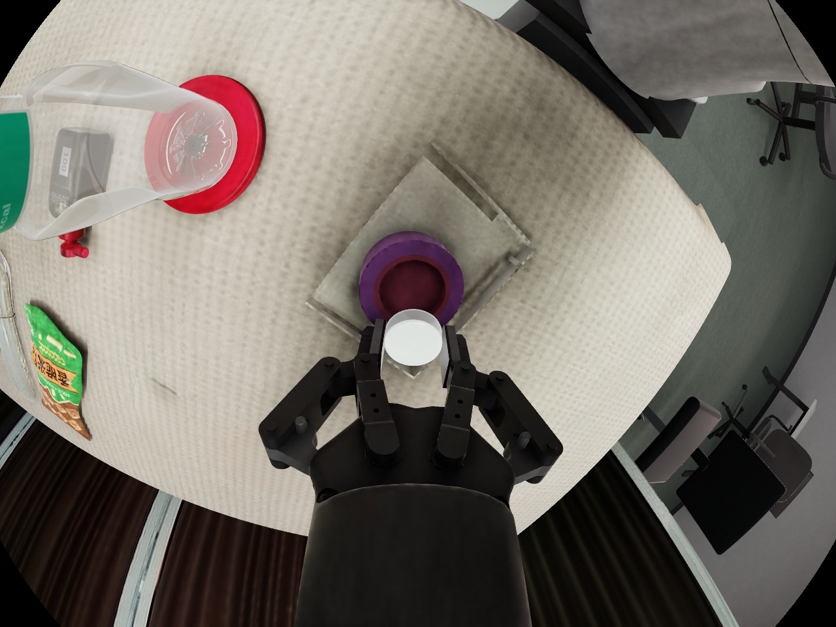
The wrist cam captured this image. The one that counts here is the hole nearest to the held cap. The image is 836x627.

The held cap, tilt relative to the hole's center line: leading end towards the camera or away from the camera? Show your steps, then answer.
Leading end at (413, 332)
10 mm back along its center line: (413, 342)
If it were straight, that would be at (415, 340)
The difference has a component of 1.0 px away from the camera
At about 1.33 px/mm, that's 1.0 / 1.33 = 0.8 mm
Its rear end leans asin(0.8 / 10) = 5° that way, so its leading end points towards the camera
Final answer: Towards

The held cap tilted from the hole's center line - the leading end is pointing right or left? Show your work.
Leading end at (413, 332)
10 mm back along its center line: (413, 342)
If it were straight, that would be at (415, 340)
The difference has a component of 2.6 px left
At about 1.57 px/mm, that's 2.6 / 1.57 = 1.7 mm
Its rear end leans asin(1.7 / 10) = 10° that way, so its leading end points right
Final answer: Right

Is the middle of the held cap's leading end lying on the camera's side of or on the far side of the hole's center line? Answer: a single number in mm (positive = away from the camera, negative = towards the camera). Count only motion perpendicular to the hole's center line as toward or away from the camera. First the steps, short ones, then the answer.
Leading end at (413, 332), hole at (412, 292)
Gap along the axis ≈ 4.5 mm
Pushed straight in, it lands at (412, 329)
Its miss has a component of 35.7 px away from the camera
Scale that way ≈ 1.36 px/mm
Offset = 35.7 / 1.36 = 26.2 mm
Final answer: 26.2

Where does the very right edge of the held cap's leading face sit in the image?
(441, 327)

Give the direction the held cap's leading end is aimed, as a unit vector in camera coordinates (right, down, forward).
[0.00, -0.55, 0.84]

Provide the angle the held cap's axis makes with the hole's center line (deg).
11°
